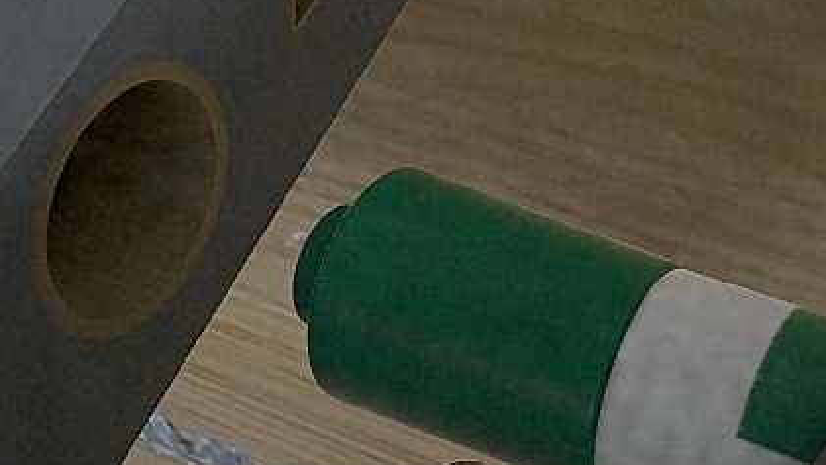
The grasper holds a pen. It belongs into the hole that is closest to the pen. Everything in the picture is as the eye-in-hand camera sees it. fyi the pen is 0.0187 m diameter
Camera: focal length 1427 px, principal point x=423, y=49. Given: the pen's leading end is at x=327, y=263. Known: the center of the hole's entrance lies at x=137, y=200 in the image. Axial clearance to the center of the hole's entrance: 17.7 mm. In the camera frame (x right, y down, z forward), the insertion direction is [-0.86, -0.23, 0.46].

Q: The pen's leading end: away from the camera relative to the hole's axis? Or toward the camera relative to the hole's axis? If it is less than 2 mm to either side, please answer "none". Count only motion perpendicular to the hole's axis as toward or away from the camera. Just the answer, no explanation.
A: away
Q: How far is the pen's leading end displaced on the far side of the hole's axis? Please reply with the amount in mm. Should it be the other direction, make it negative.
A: 2.6
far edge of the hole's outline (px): x=202, y=224
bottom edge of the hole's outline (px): x=90, y=320
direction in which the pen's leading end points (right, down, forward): [-0.85, -0.23, 0.47]
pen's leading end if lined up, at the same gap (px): x=310, y=264
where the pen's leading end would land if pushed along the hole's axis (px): x=156, y=201
